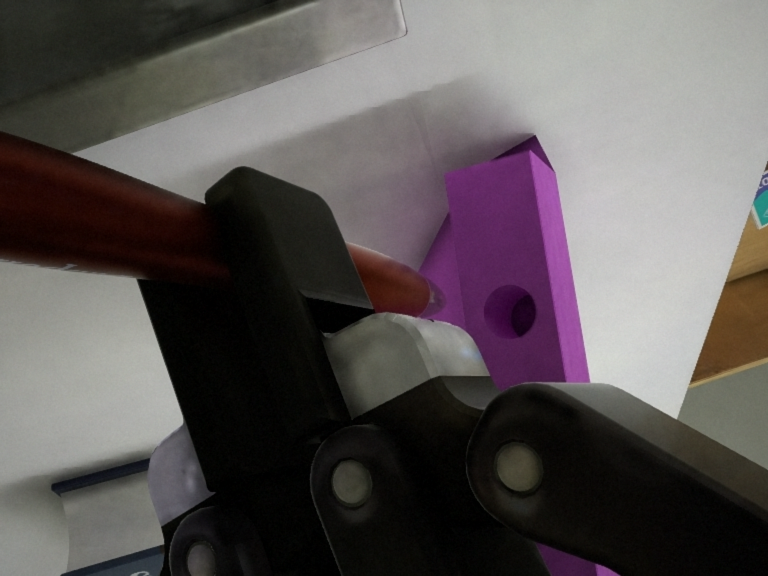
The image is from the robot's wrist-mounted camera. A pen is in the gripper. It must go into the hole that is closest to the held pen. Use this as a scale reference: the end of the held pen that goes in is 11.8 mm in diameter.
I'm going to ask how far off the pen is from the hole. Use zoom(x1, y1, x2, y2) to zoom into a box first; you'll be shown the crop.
zoom(320, 150, 570, 400)
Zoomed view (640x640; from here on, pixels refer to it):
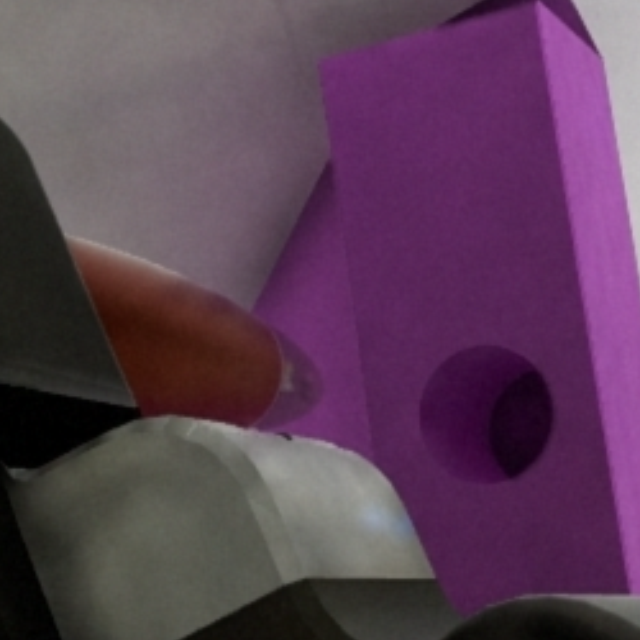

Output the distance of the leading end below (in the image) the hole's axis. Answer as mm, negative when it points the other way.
1.6

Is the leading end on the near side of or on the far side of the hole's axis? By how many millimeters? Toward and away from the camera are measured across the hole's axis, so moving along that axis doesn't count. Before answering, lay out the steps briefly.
Leading end at (305, 390), hole at (484, 414)
Gap along the axis ≈ 32.1 mm
Pushed straight in, it lands at (429, 417)
Its miss has a component of 52.9 px to the far side
Scale that way ≈ 9.39 px/mm
Offset = 52.9 / 9.39 = 5.6 mm
Answer: 5.6 mm to the far side

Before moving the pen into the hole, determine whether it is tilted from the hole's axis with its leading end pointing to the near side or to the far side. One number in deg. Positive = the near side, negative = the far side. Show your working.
If it were straight, the pen would be seen about 24° from end-on
It's seen about 25° from end-on
Its tail end leans 25 - 24 = 1° to the far side, so its leading end points to the near side
Answer: 1

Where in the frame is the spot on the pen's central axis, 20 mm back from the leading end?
(202, 364)

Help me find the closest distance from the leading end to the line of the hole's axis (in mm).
5.9
